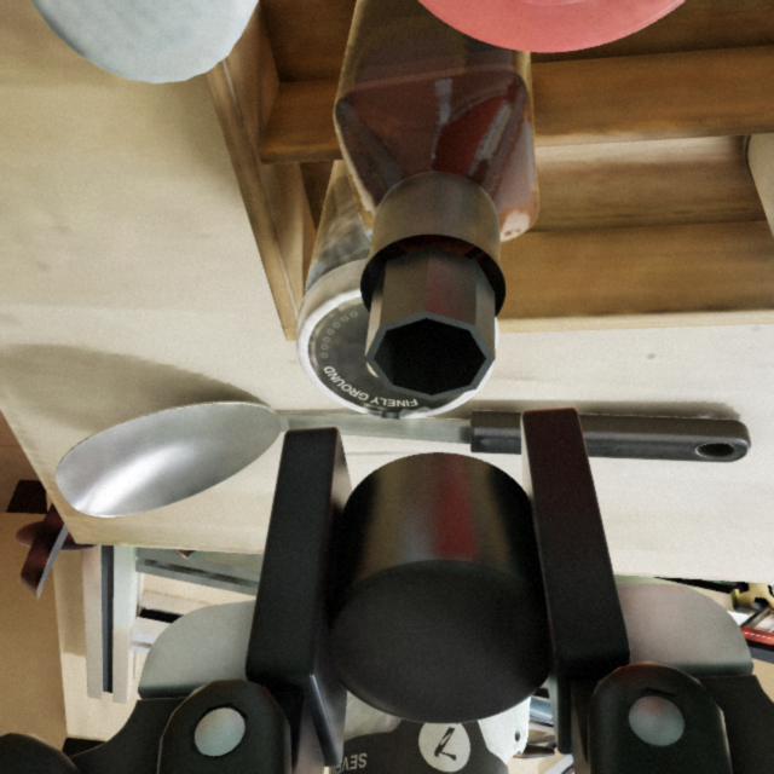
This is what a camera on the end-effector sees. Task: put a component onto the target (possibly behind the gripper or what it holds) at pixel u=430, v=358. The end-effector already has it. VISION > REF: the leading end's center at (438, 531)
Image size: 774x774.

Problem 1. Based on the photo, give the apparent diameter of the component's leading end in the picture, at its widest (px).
196 px
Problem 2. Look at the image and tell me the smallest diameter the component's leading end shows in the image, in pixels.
149 px
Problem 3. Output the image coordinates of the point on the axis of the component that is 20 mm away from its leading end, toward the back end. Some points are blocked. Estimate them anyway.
(439, 650)
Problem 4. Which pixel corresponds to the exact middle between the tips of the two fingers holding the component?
(436, 468)
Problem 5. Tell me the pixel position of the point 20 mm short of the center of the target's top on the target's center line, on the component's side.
(424, 455)
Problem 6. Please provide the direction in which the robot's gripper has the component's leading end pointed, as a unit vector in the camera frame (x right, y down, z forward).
[0.04, -0.53, 0.85]
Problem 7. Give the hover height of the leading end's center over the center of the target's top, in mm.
36.6 mm
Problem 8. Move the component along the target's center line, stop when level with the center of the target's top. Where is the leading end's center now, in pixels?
(447, 334)
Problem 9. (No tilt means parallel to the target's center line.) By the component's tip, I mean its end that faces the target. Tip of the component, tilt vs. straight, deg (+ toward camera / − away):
-17°
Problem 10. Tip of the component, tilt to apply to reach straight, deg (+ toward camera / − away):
17°
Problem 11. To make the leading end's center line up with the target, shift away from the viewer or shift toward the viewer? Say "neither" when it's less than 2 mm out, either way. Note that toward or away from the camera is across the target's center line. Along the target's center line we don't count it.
Away
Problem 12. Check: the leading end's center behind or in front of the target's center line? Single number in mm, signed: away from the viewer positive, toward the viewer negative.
-5.9
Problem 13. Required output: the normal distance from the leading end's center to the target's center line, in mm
6.4 mm
